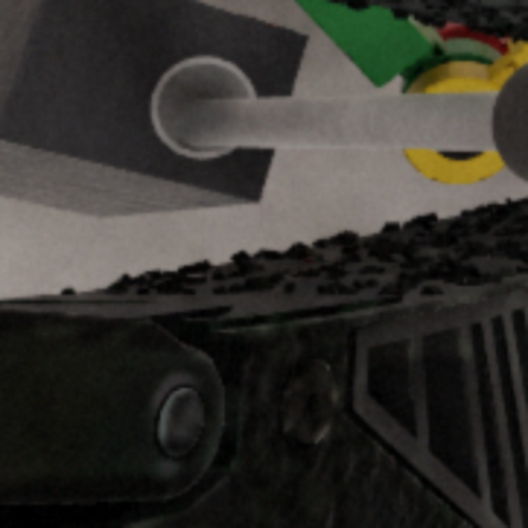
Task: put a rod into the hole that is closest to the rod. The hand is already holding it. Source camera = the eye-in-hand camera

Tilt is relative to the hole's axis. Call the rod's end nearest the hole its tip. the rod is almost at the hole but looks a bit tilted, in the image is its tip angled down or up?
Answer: its tip is angled up.
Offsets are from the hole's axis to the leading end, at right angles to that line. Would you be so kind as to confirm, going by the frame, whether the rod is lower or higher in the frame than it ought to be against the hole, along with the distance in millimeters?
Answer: Lower, 1.7 mm
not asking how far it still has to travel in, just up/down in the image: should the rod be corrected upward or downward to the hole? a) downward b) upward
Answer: b
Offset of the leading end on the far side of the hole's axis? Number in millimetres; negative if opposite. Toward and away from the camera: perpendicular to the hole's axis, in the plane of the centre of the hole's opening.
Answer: -2.9
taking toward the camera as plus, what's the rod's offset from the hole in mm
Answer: +2.9 mm
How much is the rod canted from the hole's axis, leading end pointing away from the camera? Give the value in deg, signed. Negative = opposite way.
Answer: 9.8
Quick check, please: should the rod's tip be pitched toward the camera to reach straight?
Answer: Yes
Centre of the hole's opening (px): (205,107)
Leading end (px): (187,123)
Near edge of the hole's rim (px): (157,114)
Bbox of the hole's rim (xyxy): [157, 63, 250, 152]
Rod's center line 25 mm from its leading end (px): (252,122)
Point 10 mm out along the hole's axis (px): (243,101)
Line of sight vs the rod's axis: 16.0 deg
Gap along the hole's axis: 0.9 mm
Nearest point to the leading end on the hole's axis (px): (208,107)
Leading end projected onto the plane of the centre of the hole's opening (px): (183,123)
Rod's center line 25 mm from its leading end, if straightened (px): (287,109)
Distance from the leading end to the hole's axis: 3.4 mm
